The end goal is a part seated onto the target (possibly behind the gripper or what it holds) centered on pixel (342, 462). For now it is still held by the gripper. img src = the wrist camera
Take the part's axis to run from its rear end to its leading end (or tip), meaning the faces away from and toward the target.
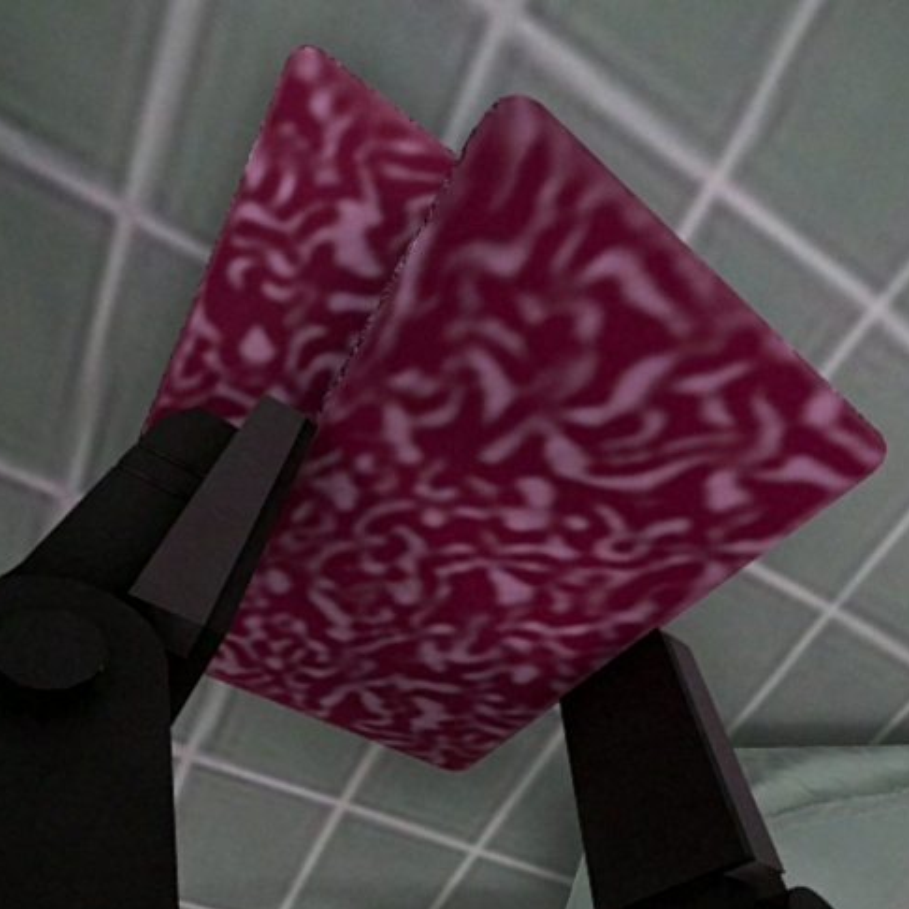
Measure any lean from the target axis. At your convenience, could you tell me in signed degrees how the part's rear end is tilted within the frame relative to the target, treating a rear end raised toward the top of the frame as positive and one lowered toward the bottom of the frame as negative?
-18°
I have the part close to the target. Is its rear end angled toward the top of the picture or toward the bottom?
Bottom
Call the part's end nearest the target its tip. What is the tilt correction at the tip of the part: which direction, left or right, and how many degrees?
Left, 6°
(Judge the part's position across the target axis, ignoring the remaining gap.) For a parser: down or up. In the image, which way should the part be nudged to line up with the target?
up
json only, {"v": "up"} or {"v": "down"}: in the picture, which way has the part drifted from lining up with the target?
{"v": "down"}
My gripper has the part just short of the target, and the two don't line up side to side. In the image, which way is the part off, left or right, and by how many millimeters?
Right, 18.6 mm
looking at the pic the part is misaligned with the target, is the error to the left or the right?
to the right
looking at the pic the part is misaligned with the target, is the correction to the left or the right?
to the left
